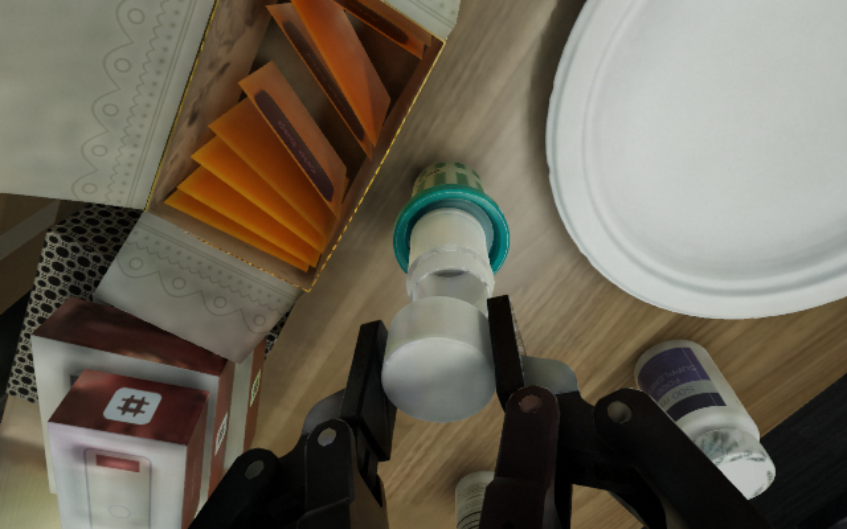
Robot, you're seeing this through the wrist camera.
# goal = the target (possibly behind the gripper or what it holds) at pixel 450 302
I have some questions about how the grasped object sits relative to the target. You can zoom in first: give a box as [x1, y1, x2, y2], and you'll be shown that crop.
[310, 210, 550, 450]
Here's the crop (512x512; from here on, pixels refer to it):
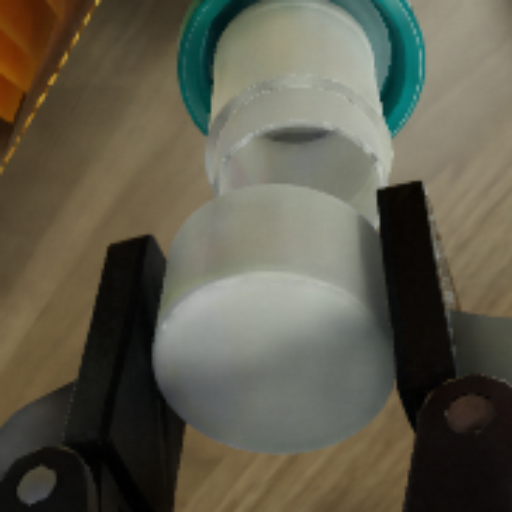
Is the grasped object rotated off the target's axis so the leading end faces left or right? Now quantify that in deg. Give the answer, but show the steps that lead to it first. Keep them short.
Leading end at (278, 275)
20 mm back along its center line: (272, 374)
If it were straight, that would be at (279, 371)
The difference has a component of 6.6 px left
At about 7.68 px/mm, that's 6.6 / 7.68 = 0.9 mm
Its back end leans asin(0.9 / 20) = 3° that way, so its leading end points right
Final answer: Right, 3°
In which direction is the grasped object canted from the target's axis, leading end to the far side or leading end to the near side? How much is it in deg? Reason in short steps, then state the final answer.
Leading end at (278, 275)
20 mm back along its center line: (272, 374)
If it were straight, that would be at (279, 371)
The difference has a component of 3.2 px to the far side
At about 5.8 px/mm, that's 3.2 / 5.8 = 0.6 mm
Its back end leans asin(0.6 / 20) = 2° that way, so its leading end points to the near side
Final answer: Near side, 2°
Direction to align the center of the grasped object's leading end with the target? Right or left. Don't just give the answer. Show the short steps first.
Leading end at (278, 275), target at (299, 197)
Gap along the axis ≈ 27.6 mm
Pushed straight on, it lands at (278, 171)
Its miss has a component of 20.9 px left
Scale that way ≈ 5.99 px/mm
Offset = 20.9 / 5.99 = 3.5 mm
Final answer: Right
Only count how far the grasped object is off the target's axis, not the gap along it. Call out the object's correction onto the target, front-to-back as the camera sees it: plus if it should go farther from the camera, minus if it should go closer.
+5.3 mm
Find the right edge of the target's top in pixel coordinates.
(389, 195)
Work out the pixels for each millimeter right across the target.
6.0
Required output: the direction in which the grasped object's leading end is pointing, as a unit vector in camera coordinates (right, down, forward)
[0.07, -0.53, 0.85]
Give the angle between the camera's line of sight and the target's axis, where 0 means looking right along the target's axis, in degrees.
34°
